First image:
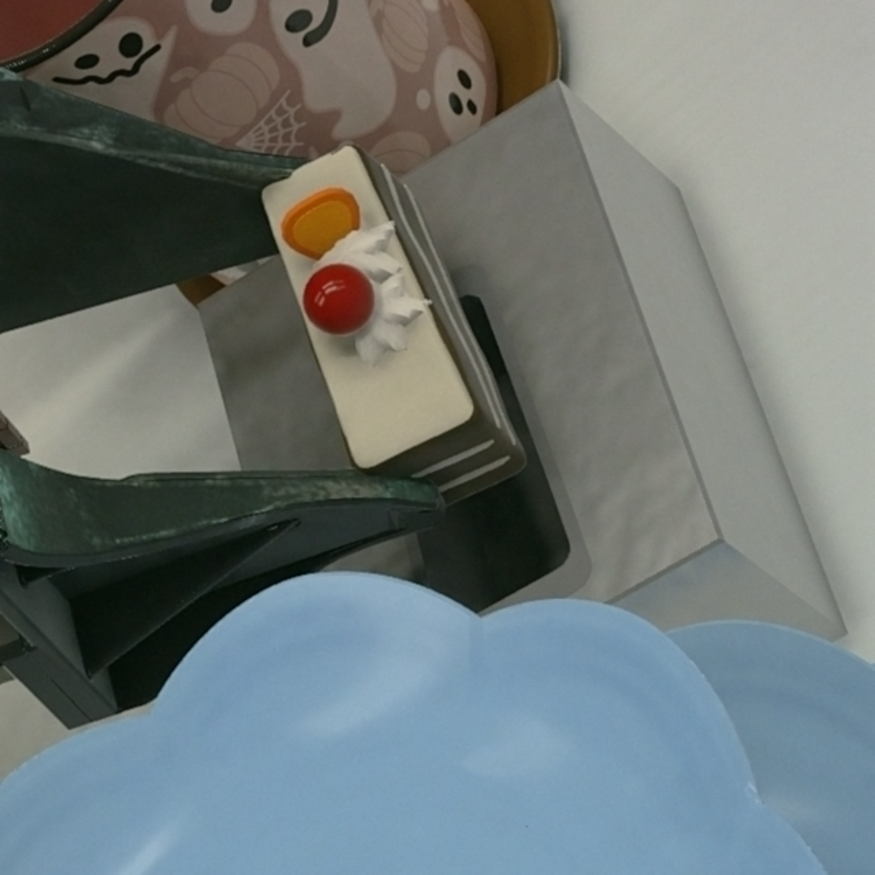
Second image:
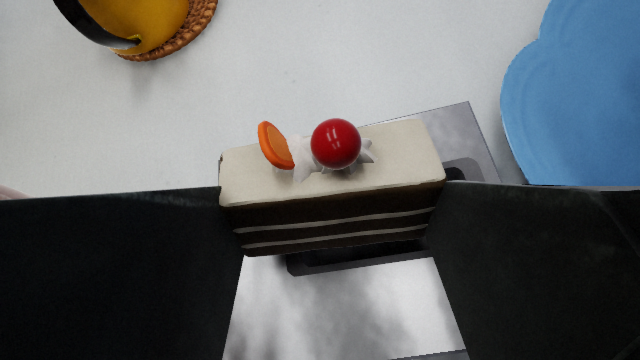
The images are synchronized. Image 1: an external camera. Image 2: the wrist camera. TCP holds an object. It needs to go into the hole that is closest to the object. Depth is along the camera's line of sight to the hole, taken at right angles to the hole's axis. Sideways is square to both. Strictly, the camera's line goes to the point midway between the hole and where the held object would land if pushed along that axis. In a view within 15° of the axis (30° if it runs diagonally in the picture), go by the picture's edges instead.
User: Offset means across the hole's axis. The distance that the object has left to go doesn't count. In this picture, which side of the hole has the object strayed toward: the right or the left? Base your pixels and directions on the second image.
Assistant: It has strayed toward the left.
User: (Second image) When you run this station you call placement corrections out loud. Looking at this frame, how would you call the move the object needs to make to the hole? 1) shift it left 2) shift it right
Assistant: 2
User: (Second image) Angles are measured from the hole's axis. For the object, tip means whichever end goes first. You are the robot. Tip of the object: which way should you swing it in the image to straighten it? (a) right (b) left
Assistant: a
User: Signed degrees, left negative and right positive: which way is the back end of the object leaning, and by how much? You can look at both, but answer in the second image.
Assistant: +12°
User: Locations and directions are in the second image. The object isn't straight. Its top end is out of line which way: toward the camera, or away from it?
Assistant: away
